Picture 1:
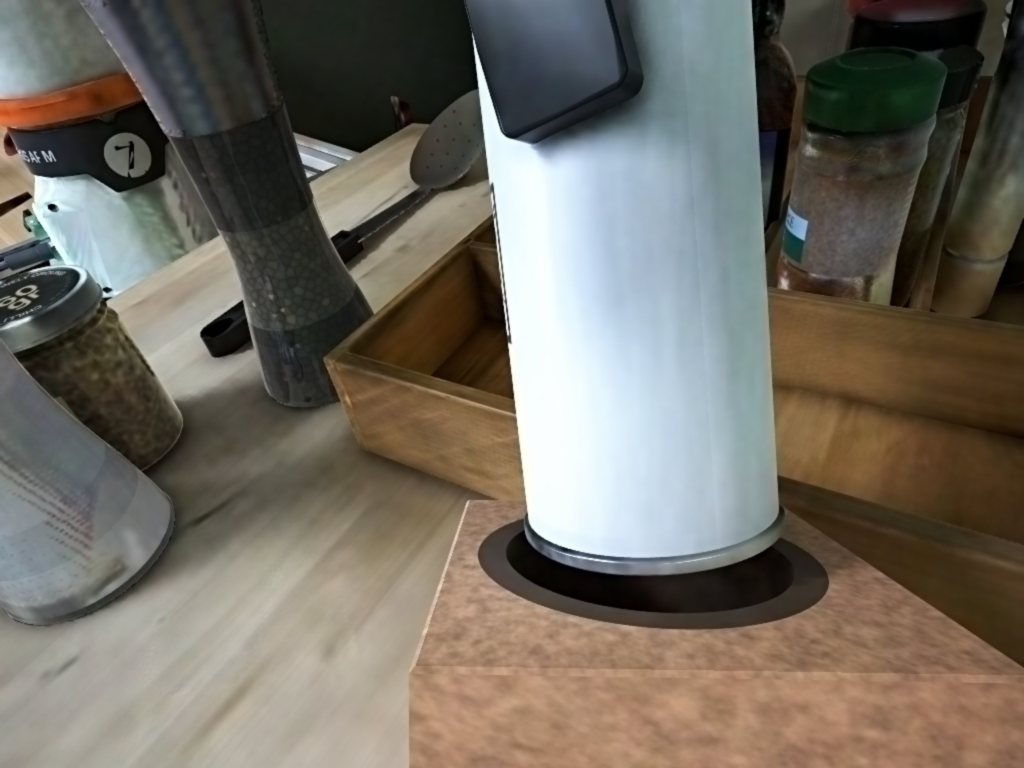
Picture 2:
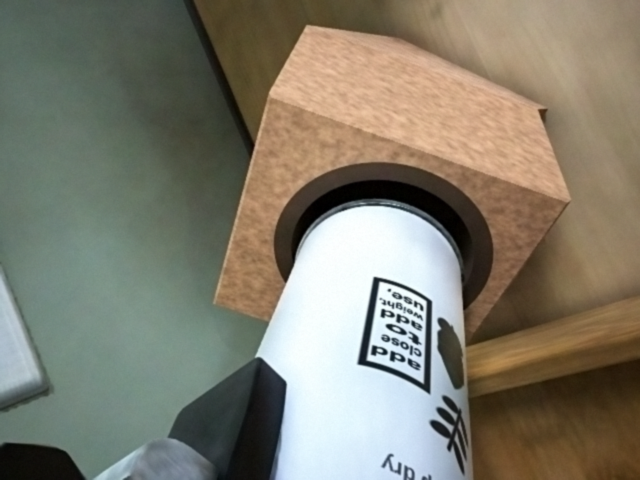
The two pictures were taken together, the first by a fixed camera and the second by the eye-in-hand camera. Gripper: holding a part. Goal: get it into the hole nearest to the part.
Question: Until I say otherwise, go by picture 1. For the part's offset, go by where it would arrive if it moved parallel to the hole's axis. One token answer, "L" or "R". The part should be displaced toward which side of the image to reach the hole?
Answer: L
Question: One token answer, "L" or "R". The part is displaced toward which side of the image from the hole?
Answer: R
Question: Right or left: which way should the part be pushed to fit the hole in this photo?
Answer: It should be pushed to the left.
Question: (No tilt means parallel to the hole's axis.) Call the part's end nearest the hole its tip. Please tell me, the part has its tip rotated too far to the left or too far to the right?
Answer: Too far to the right.
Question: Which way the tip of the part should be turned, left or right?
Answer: It should be turned to the left.
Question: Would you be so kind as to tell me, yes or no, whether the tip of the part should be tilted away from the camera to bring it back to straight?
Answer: No
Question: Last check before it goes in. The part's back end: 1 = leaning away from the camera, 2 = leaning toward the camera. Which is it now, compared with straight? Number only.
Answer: 2
